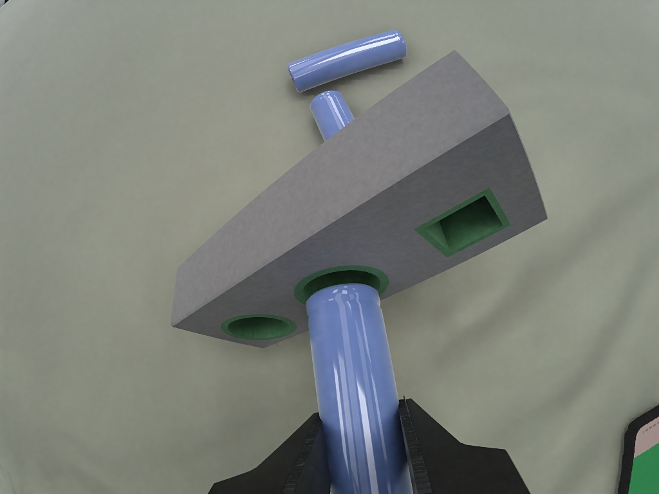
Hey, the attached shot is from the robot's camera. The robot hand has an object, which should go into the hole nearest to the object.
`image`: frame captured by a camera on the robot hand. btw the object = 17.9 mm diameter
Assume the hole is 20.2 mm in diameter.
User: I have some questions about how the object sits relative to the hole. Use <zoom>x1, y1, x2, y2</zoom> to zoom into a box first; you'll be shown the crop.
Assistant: <zoom>180, 164, 510, 494</zoom>
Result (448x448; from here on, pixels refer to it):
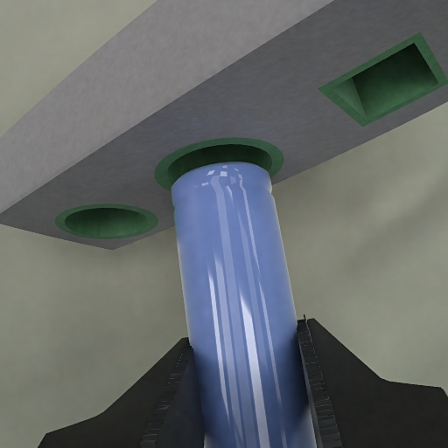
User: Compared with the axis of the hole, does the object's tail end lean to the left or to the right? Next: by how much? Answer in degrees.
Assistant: Right, 1°
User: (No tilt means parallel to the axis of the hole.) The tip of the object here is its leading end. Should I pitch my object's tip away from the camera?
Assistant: Yes.
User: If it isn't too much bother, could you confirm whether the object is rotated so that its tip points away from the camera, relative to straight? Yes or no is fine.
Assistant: No
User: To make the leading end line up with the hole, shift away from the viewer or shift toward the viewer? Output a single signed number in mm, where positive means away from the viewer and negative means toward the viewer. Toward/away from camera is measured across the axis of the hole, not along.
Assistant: 2
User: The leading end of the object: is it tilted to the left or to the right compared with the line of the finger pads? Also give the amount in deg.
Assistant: 0°
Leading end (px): (219, 179)
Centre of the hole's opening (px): (219, 170)
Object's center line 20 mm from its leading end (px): (236, 288)
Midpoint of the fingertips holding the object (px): (247, 338)
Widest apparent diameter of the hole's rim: 106 px
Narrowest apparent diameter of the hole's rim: 46 px
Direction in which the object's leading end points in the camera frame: [-0.13, -0.86, 0.49]
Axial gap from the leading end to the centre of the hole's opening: 3 mm
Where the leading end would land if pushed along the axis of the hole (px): (217, 165)
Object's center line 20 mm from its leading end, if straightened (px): (234, 287)
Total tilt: 4°
